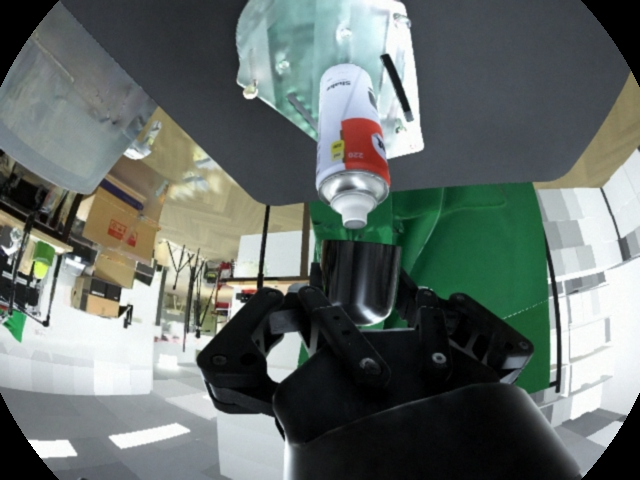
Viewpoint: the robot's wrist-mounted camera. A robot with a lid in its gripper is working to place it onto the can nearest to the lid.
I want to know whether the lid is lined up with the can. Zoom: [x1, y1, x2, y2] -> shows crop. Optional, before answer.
[280, 180, 430, 330]
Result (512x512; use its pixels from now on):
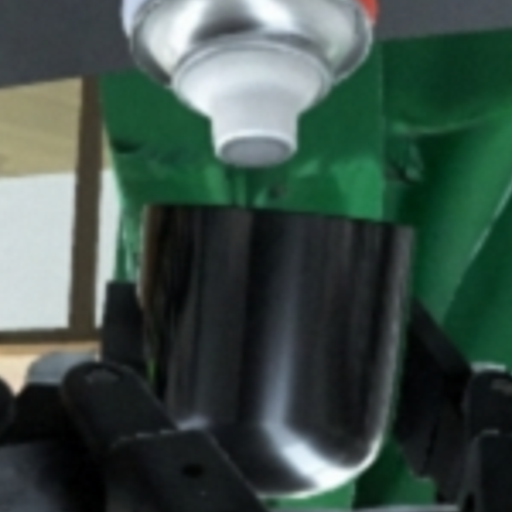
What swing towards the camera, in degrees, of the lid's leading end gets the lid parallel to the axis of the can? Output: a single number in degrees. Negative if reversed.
-17
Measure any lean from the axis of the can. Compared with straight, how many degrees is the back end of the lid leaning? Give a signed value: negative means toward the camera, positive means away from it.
+17°
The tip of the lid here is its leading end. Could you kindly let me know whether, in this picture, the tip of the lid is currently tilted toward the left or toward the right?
The tip is tilted toward the right.
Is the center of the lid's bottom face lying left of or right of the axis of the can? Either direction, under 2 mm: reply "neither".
right
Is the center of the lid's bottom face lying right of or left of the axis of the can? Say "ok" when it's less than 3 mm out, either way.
right
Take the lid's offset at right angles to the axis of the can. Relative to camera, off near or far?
Far
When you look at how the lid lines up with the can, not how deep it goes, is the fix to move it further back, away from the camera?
No
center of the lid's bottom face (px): x=280, y=218
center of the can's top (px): x=255, y=152
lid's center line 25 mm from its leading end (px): x=268, y=346
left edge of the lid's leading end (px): x=145, y=206
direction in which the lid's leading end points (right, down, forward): [0.10, -0.99, 0.05]
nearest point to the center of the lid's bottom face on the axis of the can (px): x=257, y=206
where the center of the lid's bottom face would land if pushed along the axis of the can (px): x=278, y=166
